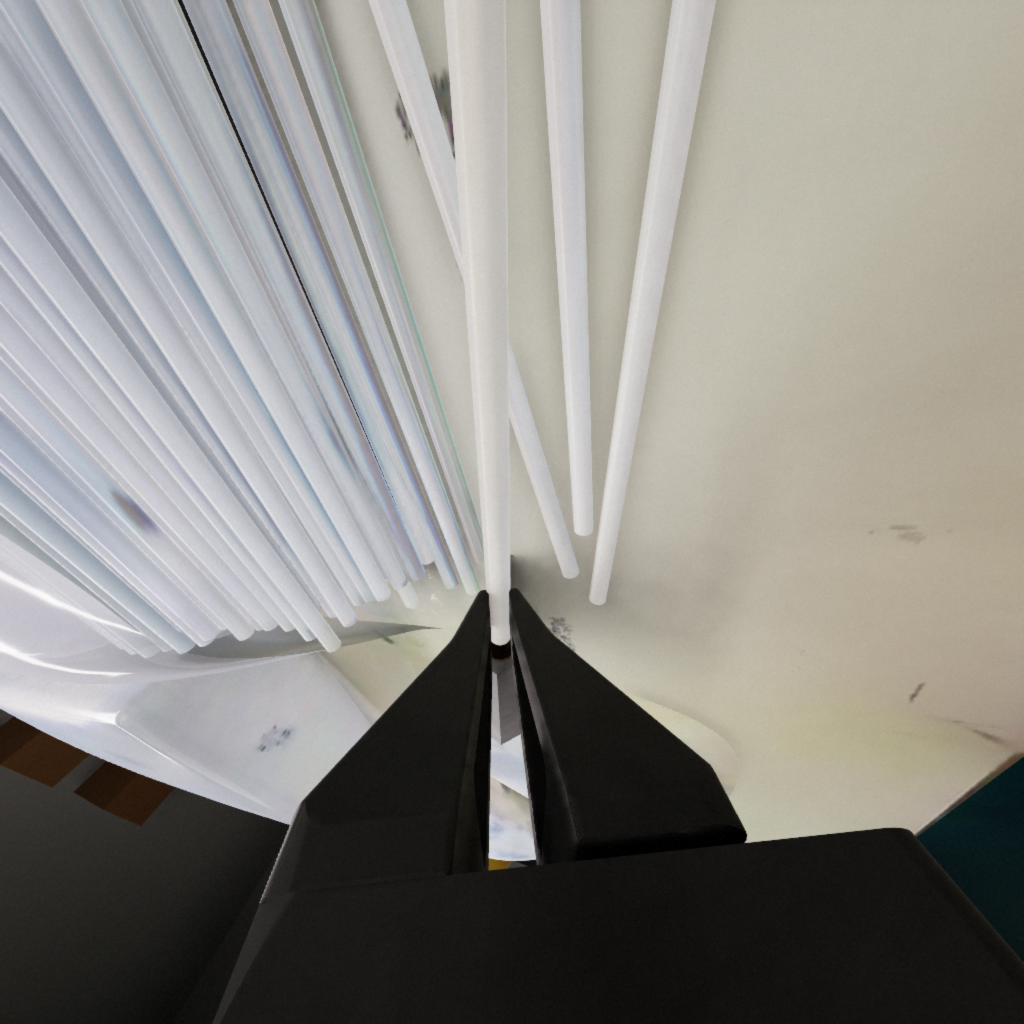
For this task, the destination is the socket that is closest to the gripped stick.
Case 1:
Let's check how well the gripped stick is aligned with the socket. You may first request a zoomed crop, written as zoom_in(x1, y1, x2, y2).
zoom_in(450, 590, 550, 690)
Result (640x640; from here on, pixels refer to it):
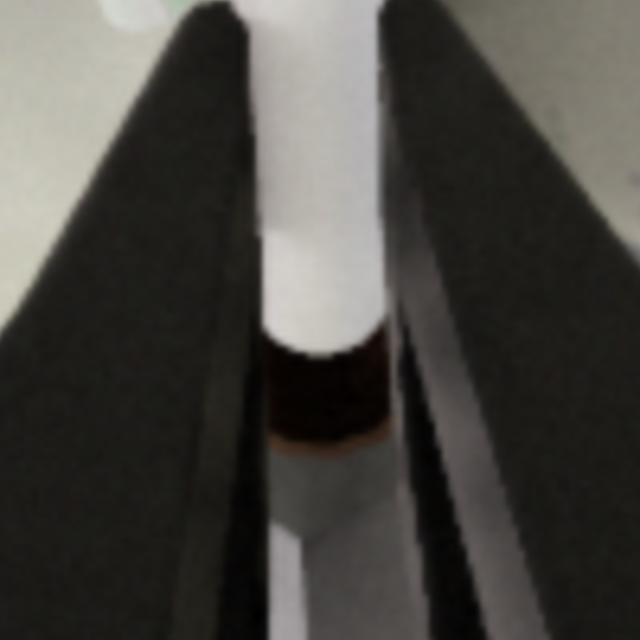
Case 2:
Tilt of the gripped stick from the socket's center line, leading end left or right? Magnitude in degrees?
0 degrees
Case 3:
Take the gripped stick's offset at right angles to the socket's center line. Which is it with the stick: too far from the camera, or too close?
Too far from the camera, 1.6 mm.
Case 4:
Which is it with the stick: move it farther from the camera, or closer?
Move it closer to the camera, 1.6 mm.
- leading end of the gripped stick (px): [322, 297]
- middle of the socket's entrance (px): [320, 353]
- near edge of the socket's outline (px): [324, 445]
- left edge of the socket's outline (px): [221, 359]
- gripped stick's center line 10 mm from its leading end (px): [317, 192]
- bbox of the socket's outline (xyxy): [222, 268, 419, 444]
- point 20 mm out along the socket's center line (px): [310, 133]
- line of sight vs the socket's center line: 33 degrees
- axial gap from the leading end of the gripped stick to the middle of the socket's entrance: 3.1 mm
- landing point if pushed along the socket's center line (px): [323, 328]
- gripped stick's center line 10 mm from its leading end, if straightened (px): [317, 189]
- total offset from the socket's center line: 1.6 mm
